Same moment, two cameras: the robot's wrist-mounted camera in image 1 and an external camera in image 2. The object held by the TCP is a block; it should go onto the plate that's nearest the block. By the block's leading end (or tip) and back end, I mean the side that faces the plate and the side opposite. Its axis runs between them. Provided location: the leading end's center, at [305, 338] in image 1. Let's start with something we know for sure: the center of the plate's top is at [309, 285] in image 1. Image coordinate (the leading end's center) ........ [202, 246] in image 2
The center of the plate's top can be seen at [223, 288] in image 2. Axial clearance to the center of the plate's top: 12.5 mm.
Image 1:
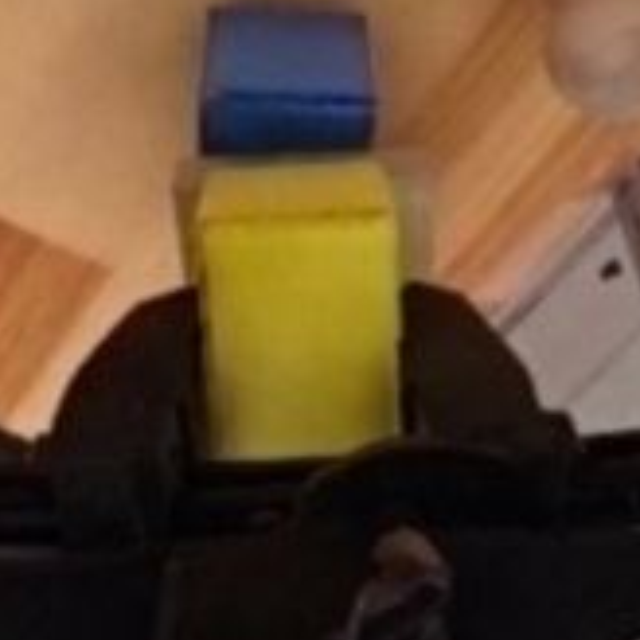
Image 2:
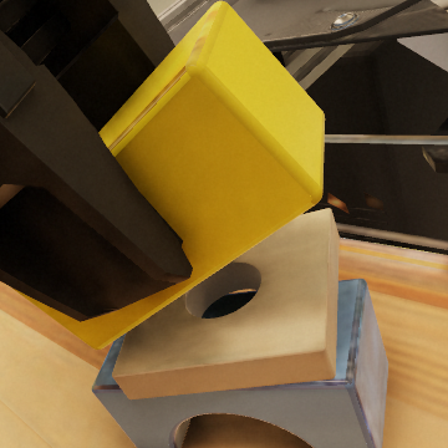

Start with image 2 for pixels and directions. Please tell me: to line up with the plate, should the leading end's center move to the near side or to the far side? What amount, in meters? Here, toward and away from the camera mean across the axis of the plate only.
Far side, 0.0008 m
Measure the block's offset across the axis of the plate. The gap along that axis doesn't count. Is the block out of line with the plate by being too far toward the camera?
Yes
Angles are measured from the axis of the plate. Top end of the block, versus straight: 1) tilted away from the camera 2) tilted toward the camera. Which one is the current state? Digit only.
1
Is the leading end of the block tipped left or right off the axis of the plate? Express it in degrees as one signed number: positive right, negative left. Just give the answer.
21
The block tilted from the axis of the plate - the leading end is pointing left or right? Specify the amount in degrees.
Right, 21 degrees
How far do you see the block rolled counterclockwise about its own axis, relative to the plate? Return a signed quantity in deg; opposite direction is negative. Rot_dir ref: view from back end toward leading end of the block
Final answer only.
1
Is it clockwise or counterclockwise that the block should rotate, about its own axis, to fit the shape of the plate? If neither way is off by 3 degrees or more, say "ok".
ok
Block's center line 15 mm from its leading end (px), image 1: [306, 375]
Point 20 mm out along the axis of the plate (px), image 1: [311, 370]
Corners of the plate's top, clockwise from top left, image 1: [169, 187], [438, 177], [431, 368], [196, 377]
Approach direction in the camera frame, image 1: [-0.03, -0.51, 0.86]
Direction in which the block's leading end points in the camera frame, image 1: [-0.02, -0.13, 0.99]
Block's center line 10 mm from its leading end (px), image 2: [167, 214]
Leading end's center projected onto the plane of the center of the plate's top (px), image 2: [224, 291]
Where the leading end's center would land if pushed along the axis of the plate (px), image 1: [304, 287]
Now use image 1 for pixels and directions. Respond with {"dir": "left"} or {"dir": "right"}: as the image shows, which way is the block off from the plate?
{"dir": "left"}
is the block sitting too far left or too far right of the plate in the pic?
too far left
